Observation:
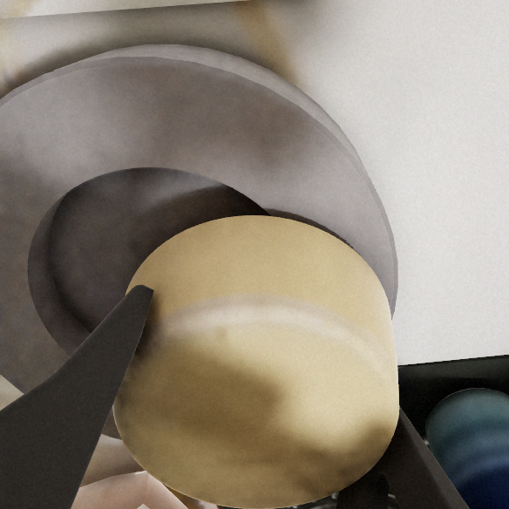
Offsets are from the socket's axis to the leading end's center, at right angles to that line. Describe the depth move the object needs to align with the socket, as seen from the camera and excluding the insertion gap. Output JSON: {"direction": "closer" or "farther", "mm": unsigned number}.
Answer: {"direction": "closer", "mm": 3.1}
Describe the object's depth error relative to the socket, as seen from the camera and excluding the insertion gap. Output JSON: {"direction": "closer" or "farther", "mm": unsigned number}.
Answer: {"direction": "farther", "mm": 3.1}
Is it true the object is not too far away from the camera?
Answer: No
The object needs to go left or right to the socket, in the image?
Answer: Left
